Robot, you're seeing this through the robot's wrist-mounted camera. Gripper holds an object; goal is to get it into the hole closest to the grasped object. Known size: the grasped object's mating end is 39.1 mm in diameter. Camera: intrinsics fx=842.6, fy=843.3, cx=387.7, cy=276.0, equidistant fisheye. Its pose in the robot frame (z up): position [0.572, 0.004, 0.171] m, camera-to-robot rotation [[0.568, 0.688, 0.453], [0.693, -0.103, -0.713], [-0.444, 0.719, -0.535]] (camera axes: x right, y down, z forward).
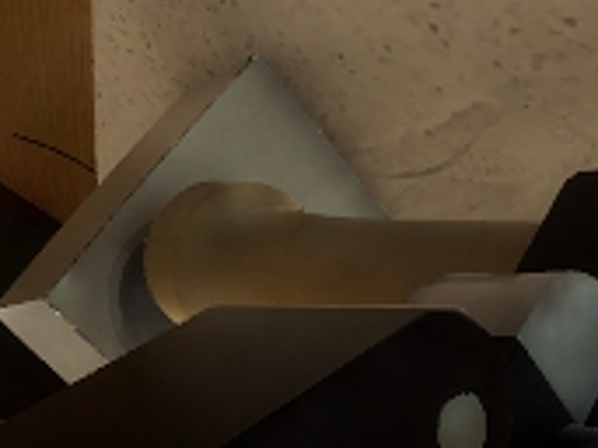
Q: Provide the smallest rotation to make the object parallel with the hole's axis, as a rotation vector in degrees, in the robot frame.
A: [-14, 0, 3]
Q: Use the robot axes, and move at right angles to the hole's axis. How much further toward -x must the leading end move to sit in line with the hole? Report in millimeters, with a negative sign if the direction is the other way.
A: -9.1
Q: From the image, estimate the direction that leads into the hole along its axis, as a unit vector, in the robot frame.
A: [0.00, -1.00, 0.00]
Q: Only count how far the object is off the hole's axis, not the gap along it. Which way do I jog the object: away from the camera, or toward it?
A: away
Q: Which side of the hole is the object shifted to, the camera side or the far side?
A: The camera side, 2.4 mm.
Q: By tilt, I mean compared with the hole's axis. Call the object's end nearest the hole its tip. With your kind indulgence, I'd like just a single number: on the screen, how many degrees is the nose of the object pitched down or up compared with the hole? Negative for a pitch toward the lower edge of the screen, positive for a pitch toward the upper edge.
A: +11°
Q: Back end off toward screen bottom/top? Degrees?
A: Toward screen bottom, 11°
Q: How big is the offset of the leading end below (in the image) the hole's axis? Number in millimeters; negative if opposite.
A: -9.6
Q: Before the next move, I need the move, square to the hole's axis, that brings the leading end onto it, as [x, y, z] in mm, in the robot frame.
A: [9.1, 0.0, 3.8]
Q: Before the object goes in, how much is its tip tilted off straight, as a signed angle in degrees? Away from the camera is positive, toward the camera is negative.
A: +10°
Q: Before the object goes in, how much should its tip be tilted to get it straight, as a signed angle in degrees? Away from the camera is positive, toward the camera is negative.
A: -10°
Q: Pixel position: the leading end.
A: x=211, y=255
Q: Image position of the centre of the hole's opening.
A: x=182, y=298
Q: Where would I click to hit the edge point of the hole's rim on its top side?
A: x=168, y=228
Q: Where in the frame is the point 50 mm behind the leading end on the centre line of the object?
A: x=312, y=279
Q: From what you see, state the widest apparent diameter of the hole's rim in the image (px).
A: 142 px
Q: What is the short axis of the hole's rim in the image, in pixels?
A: 120 px
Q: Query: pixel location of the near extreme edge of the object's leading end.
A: x=142, y=266
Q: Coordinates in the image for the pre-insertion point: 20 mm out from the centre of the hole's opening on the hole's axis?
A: x=220, y=292
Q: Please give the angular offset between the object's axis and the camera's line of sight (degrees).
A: 25°
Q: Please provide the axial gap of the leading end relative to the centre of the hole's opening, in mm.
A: 23.0 mm
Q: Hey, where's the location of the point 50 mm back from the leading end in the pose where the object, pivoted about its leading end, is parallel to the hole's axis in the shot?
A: x=338, y=226
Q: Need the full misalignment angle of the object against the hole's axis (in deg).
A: 15°
